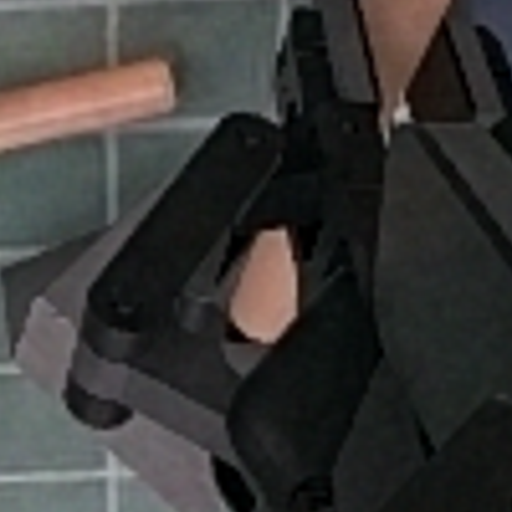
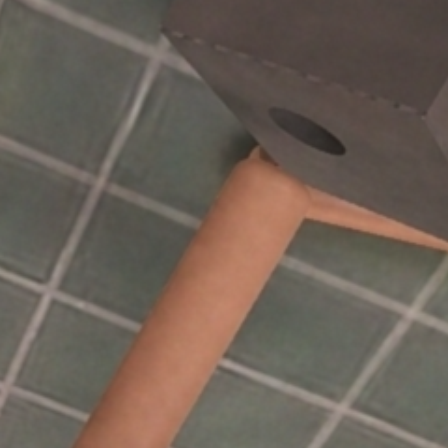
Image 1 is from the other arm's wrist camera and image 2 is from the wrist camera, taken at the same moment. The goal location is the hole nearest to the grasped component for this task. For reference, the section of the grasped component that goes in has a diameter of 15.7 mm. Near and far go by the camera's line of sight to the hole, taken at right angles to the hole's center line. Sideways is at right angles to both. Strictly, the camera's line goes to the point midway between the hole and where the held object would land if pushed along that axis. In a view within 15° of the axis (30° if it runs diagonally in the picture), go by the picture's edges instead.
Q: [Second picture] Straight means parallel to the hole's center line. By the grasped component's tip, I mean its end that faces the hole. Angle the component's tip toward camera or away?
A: away
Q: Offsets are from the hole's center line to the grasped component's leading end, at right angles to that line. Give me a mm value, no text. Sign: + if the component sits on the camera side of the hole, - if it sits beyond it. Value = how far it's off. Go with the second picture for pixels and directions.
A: 7.2
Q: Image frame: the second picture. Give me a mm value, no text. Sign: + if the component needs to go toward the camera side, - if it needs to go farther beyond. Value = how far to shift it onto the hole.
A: -7.2
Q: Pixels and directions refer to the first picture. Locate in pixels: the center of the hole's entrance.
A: (237, 313)
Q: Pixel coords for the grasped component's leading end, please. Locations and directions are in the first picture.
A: (259, 318)
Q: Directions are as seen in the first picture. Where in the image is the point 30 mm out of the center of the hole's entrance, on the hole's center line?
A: (270, 253)
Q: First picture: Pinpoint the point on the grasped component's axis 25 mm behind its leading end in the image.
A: (285, 260)
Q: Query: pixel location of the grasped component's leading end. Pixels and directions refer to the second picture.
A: (280, 172)
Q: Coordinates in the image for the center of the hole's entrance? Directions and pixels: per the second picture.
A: (306, 131)
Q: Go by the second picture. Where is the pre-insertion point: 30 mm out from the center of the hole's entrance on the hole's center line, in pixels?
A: (225, 267)
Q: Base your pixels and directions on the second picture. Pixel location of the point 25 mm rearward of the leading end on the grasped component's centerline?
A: (211, 291)
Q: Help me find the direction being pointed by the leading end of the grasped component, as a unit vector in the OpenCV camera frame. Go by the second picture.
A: [0.49, -0.86, -0.11]
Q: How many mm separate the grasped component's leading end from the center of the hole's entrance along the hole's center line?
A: 10.6 mm
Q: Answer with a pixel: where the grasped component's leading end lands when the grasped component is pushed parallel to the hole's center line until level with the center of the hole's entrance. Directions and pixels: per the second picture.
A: (310, 122)
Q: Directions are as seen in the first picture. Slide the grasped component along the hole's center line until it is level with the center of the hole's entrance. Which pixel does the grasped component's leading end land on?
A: (247, 338)
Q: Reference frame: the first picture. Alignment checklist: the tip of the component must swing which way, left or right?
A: left
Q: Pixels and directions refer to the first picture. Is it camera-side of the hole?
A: Yes.
